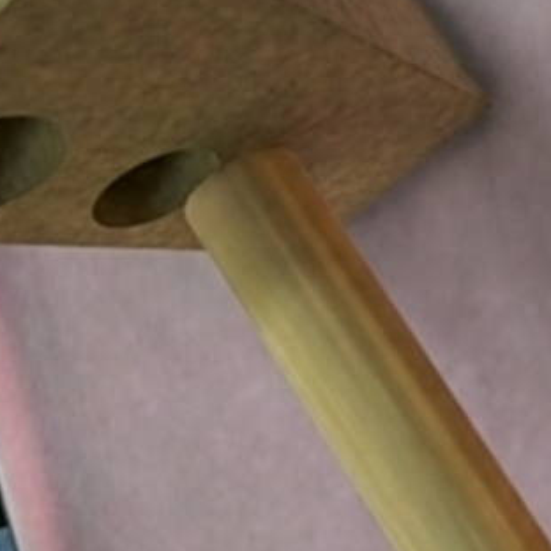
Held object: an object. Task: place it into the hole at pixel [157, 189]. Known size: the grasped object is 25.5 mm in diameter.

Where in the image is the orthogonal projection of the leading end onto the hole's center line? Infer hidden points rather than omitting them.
(174, 216)

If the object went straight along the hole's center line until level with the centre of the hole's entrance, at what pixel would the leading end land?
(223, 157)

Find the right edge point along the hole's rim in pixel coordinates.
(217, 158)

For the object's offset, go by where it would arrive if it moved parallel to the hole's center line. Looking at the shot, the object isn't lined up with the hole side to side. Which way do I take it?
Left

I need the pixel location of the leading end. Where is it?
(240, 184)

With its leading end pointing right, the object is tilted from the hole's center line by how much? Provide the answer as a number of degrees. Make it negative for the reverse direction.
-1

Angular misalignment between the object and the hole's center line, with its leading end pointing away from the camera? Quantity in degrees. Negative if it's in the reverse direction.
0

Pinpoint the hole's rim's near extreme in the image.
(138, 164)

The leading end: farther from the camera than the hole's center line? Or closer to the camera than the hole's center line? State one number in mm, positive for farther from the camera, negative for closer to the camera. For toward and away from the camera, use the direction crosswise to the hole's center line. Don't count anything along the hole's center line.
1.2

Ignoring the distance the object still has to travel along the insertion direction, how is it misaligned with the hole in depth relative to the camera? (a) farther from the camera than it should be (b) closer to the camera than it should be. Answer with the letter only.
a
